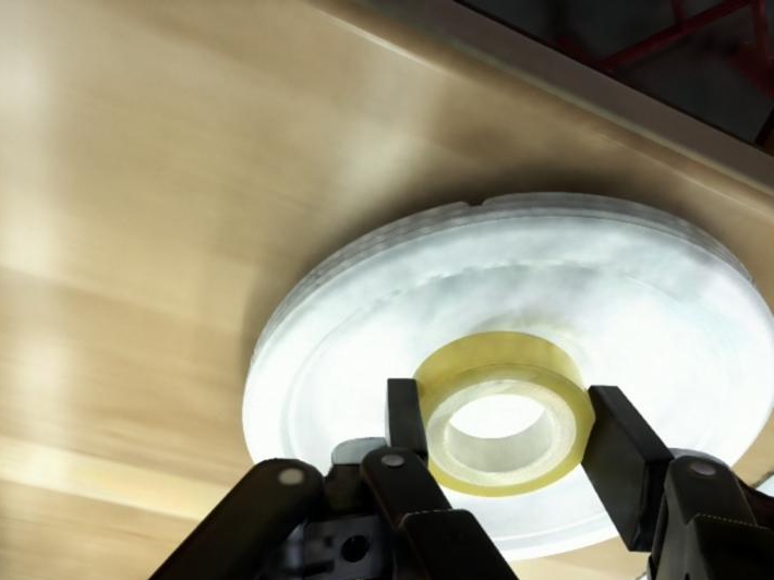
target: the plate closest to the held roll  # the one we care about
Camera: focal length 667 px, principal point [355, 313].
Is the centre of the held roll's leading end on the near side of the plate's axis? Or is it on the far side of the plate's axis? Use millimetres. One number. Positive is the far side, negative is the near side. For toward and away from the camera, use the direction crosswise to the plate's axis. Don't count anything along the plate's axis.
-27

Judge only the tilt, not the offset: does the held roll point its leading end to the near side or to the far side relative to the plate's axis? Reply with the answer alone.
far side

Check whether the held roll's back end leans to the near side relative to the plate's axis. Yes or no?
yes
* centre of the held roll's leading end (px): [493, 400]
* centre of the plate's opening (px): [502, 436]
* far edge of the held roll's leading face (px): [507, 460]
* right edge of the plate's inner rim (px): [737, 392]
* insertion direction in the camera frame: [-0.02, -0.67, 0.74]
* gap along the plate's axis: 8 mm
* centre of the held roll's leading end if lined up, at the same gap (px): [507, 459]
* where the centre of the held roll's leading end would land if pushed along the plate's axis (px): [488, 377]
